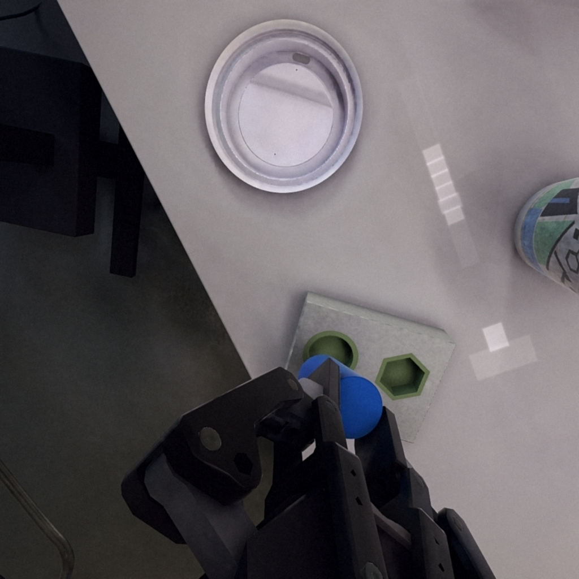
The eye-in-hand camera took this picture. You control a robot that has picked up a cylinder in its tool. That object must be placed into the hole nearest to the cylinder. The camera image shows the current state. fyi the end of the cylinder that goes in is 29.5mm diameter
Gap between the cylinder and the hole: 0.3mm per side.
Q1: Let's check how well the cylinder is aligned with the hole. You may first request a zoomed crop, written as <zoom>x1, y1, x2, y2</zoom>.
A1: <zoom>220, 280, 440, 500</zoom>
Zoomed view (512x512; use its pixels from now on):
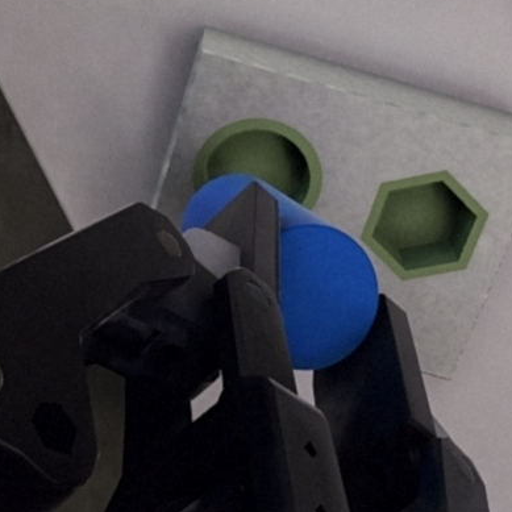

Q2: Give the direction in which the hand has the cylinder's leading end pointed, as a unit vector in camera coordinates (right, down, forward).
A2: [-0.16, 0.00, 0.99]

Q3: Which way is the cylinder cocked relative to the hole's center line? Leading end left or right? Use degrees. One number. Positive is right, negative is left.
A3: -14

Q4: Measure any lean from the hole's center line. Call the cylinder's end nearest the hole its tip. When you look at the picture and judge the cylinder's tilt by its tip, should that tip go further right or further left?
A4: The tip should go further right.

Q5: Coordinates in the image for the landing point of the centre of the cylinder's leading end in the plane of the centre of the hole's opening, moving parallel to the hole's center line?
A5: [234, 199]

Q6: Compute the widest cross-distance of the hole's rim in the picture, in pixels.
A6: 106

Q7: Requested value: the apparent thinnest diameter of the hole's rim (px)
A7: 96

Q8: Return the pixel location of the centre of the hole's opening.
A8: [257, 178]

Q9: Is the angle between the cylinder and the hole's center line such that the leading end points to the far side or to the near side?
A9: Far side

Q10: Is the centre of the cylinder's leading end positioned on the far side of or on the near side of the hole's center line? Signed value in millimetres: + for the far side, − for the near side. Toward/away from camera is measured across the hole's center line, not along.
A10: 7

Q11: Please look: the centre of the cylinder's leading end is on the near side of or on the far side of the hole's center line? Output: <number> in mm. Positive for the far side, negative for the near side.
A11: 7

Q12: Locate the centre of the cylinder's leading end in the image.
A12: [235, 228]

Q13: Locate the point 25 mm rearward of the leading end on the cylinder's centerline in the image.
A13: [260, 252]
